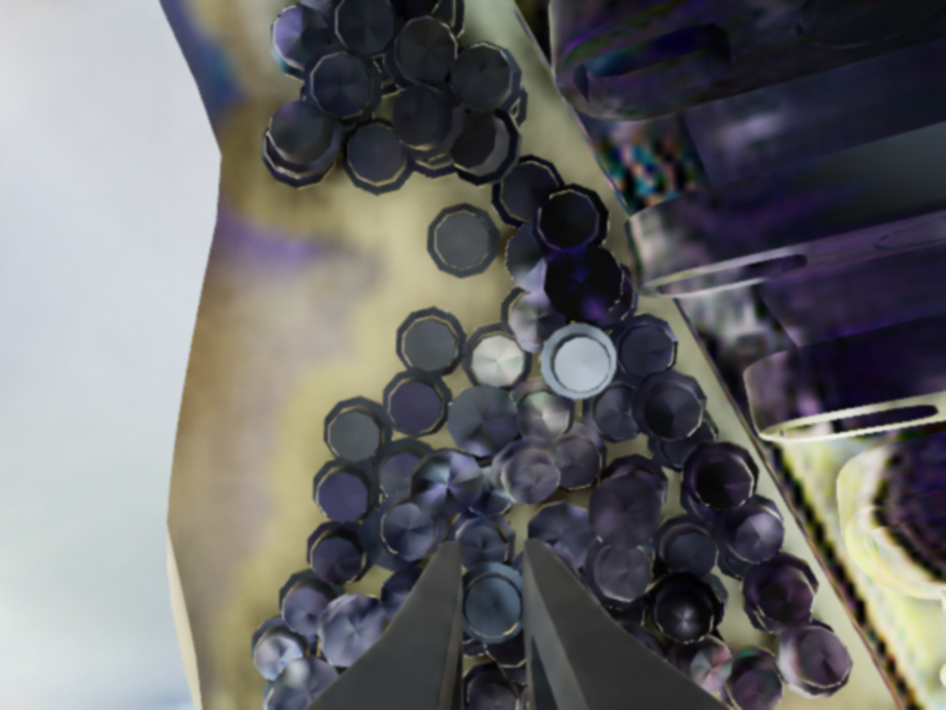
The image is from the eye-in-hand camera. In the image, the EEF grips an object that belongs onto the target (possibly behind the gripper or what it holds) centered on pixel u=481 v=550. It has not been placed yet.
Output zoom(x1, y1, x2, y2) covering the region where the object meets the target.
zoom(400, 490, 610, 700)
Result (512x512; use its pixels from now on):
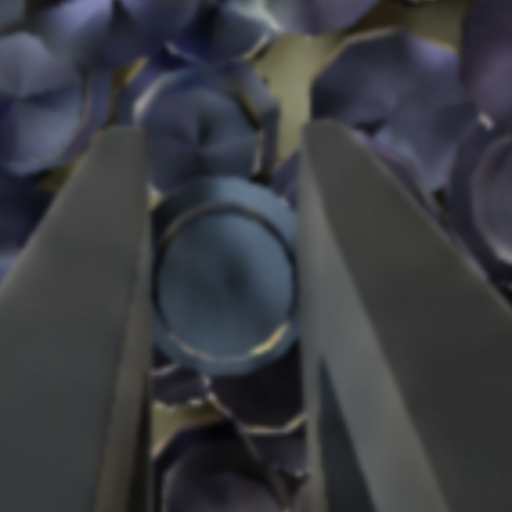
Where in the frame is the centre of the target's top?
(196, 148)
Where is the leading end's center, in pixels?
(222, 272)
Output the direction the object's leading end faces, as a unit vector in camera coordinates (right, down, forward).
[-0.01, 0.18, 0.98]
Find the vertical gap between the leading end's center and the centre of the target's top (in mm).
7.8 mm
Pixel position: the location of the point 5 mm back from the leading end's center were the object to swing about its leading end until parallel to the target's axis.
(223, 308)
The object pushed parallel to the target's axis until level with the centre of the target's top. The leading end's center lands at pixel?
(220, 221)
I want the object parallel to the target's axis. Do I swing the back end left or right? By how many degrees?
Left, 2 deg
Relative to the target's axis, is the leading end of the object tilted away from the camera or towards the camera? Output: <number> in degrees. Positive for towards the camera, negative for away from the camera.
-18
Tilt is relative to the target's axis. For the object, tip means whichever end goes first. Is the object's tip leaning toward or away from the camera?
It's leaning away from the camera.
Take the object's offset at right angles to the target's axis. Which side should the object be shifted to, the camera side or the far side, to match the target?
The camera side, 5.7 mm.
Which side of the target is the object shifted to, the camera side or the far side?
The far side, 5.7 mm.
